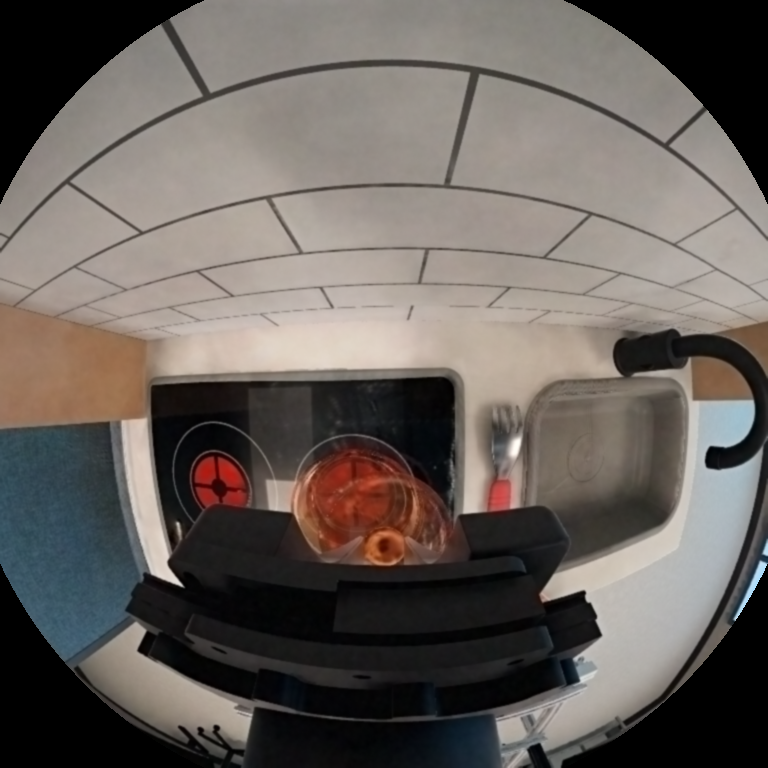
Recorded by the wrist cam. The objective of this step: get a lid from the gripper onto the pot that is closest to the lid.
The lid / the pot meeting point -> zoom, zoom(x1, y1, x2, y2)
zoom(250, 340, 560, 650)
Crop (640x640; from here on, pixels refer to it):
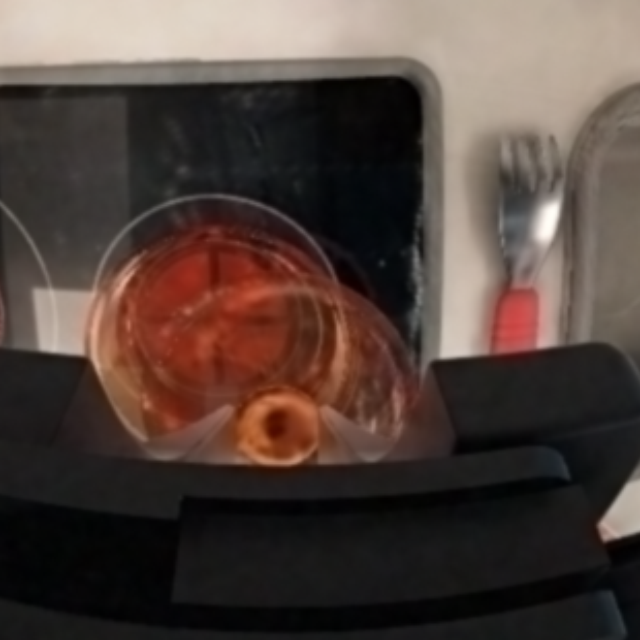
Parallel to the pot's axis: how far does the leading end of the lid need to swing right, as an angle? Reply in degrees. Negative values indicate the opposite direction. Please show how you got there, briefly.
Leading end at (278, 404)
20 mm back along its center line: (277, 424)
If it were straight, that would be at (278, 437)
The difference has a component of 3.0 px left
At about 3.73 px/mm, that's 3.0 / 3.73 = 0.8 mm
Its back end leans asin(0.8 / 20) = 2° that way, so its leading end points right
Answer: -2
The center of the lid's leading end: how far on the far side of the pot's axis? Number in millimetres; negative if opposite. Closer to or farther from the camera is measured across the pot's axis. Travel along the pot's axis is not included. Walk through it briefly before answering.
Leading end at (278, 404), pot at (219, 360)
Gap along the axis ≈ 11.9 mm
Pushed straight on, it lands at (278, 387)
Its miss has a component of 20.8 px away from the camera
Scale that way ≈ 2.77 px/mm
Offset = 20.8 / 2.77 = 7.5 mm
Answer: 7.5
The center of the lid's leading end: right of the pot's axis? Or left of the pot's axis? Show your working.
Leading end at (278, 404), pot at (219, 360)
Gap along the axis ≈ 11.9 mm
Pushed straight on, it lands at (278, 387)
Its miss has a component of 61.8 px right
Scale that way ≈ 3.17 px/mm
Offset = 61.8 / 3.17 = 19.5 mm
Answer: right
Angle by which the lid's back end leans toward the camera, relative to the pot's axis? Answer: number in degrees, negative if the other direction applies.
11
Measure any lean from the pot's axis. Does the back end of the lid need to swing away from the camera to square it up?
Yes
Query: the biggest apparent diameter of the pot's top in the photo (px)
264 px
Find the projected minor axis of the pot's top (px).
236 px
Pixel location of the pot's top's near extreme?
(232, 231)
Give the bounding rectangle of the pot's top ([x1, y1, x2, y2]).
[92, 230, 353, 469]
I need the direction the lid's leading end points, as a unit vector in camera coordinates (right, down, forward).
[0.02, 0.24, 0.97]
